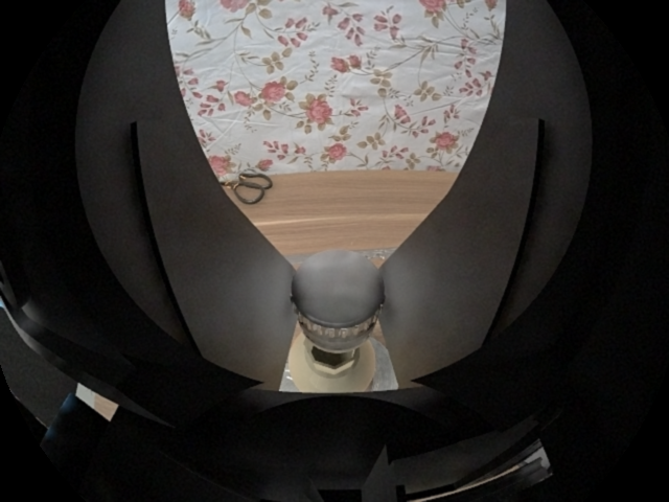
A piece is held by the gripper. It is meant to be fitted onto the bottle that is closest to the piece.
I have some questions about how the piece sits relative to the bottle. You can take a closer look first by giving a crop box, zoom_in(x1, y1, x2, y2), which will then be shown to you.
zoom_in(260, 250, 410, 400)
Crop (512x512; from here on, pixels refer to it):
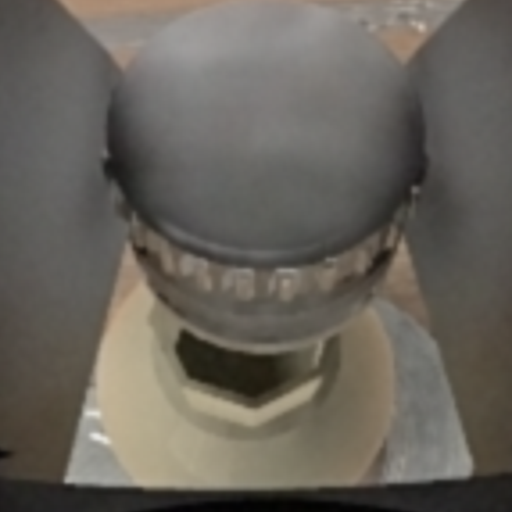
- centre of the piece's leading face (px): [264, 232]
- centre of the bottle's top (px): [247, 312]
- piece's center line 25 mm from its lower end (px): [265, 134]
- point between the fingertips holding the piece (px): [255, 118]
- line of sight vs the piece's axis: 24°
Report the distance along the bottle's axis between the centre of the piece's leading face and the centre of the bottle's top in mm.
Hard to tell when looking along the axis: about 7 to 20 mm. A look from the side would help.
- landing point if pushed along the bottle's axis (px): [264, 264]
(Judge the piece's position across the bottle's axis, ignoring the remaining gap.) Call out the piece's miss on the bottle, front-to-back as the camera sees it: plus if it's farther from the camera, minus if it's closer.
+7.2 mm
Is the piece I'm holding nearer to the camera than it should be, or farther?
It's farther than it should be.
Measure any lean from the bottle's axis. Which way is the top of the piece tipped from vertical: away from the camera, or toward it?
away
